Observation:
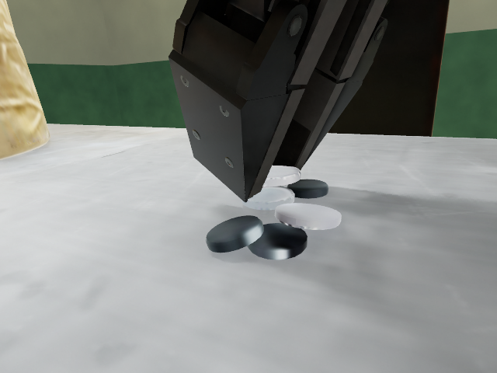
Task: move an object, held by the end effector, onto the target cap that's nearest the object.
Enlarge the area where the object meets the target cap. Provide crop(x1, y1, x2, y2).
crop(220, 140, 360, 280)
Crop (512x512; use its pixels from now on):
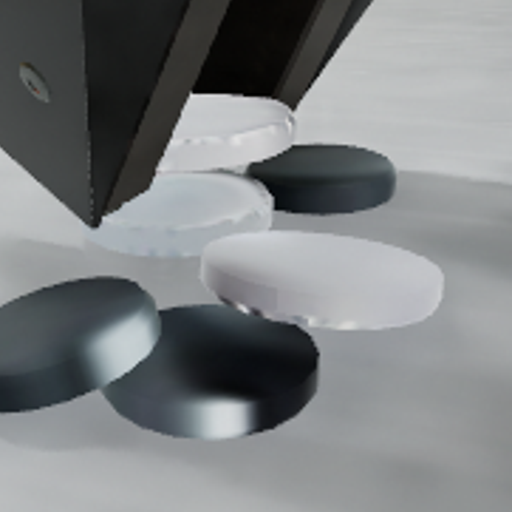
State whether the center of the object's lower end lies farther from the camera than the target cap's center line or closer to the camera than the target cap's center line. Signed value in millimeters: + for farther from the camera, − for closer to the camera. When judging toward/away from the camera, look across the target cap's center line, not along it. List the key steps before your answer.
Bottom at (193, 143), target cap at (174, 193)
Gap along the axis ≈ 6.1 mm
Pushed straight on, it lands at (195, 203)
Its miss has a component of 10.4 px closer to the camera
Scale that way ≈ 3.5 px/mm
Offset = 10.4 / 3.5 = 3.0 mm
Answer: -3.0
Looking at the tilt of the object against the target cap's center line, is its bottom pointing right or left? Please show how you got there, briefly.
Bottom at (193, 143)
10 mm back along its center line: (186, 38)
If it were straight, that would be at (190, 38)
The difference has a component of 4.6 px left
At about 10.86 px/mm, that's 4.6 / 10.86 = 0.4 mm
Its top leans asin(0.4 / 10) = 2° that way, so its bottom points right
Answer: Right
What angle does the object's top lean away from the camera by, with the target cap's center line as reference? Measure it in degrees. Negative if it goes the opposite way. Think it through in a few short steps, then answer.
If it were straight, the object would be seen about 73° from end-on
It's seen about 75° from end-on
Its top leans 75 - 73 = 2° farther from the camera, so its bottom points closer to the camera
Answer: 2
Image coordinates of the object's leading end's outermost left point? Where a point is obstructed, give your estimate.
(92, 150)
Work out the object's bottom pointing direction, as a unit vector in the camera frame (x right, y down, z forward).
[0.09, 0.96, 0.27]
